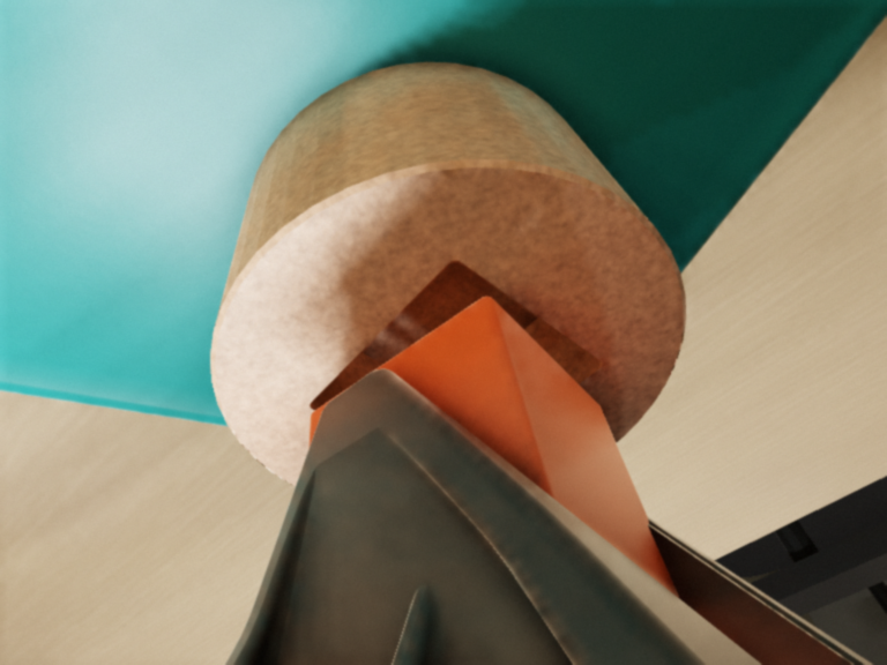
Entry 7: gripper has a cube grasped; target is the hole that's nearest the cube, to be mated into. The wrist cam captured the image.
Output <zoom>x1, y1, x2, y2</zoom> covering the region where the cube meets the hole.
<zoom>170, 110, 650, 590</zoom>
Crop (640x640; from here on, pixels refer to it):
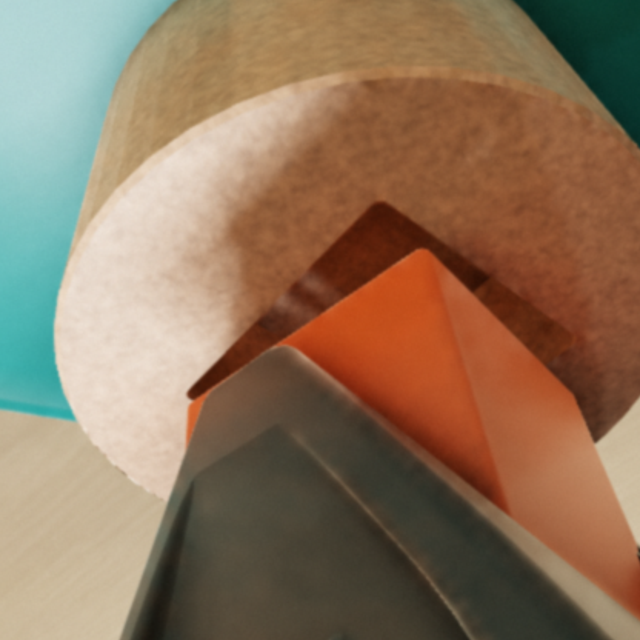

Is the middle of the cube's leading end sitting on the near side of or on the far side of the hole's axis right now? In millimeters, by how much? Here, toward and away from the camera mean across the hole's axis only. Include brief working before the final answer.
Leading end at (387,396), hole at (384,366)
Gap along the axis ≈ 2.5 mm
Pushed straight in, it lands at (383,379)
Its miss has a component of 12.5 px to the far side
Scale that way ≈ 6.37 px/mm
Offset = 12.5 / 6.37 = 2.0 mm
=> far side, 2.0 mm

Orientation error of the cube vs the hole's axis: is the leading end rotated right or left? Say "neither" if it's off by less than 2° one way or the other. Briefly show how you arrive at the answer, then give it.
Leading end at (387,396)
10 mm back along its center line: (402,477)
If it were straight, that would be at (404,474)
The difference has a component of 2.1 px left
At about 10.45 px/mm, that's 2.1 / 10.45 = 0.2 mm
Its tail end leans asin(0.2 / 10) = 1° that way, so its leading end points right
=> neither

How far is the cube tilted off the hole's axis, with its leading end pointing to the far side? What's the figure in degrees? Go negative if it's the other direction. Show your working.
If it were straight, the cube would be seen about 49° from end-on
It's seen about 51° from end-on
Its tail end leans 51 - 49 = 2° to the far side, so its leading end points to the near side
=> -2

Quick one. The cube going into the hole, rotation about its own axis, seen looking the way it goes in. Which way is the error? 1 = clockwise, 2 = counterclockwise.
1

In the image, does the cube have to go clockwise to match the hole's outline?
No.

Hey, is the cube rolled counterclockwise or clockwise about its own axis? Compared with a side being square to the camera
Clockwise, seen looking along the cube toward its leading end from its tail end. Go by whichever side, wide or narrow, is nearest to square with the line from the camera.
counterclockwise

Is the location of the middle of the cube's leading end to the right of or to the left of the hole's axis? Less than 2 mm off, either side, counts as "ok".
ok
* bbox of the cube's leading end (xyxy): [183, 239, 574, 507]
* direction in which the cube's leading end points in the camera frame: [-0.12, -0.67, 0.73]
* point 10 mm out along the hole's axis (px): (401,441)
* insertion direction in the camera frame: [-0.14, -0.64, 0.75]
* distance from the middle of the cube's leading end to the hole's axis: 2.0 mm
